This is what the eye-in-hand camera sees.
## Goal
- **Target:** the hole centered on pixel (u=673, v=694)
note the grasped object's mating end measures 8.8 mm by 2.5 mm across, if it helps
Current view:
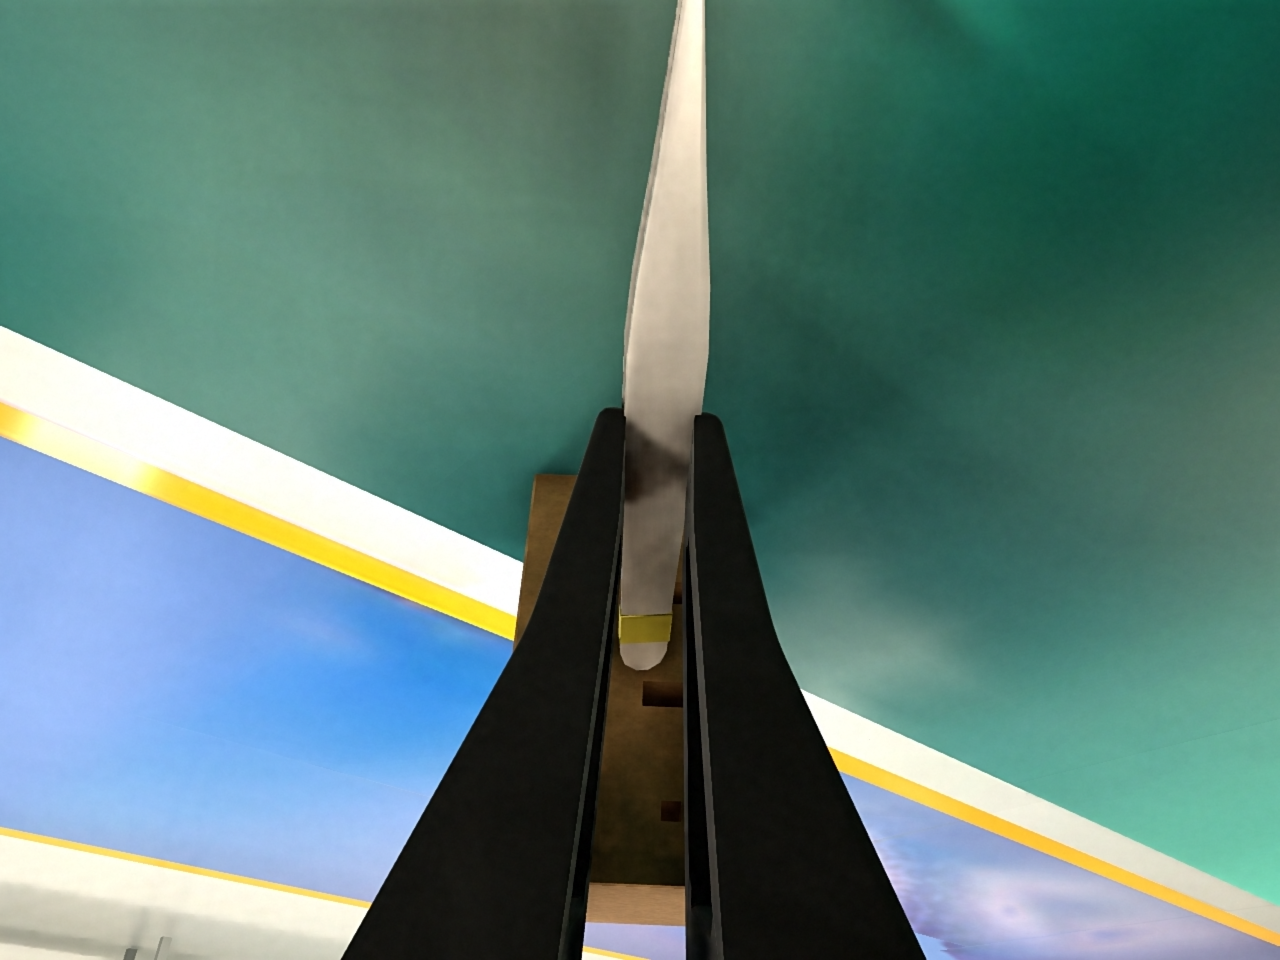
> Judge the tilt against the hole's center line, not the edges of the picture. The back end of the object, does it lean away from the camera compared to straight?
Yes
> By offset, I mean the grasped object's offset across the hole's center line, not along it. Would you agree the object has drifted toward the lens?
No
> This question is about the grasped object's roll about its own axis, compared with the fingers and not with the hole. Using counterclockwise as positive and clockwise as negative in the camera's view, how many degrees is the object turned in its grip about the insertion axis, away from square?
+6.5°
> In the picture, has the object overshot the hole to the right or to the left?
It has overshot to the left.
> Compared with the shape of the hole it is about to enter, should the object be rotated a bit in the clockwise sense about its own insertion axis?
Yes
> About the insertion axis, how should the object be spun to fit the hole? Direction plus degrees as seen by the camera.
CW 6.3°
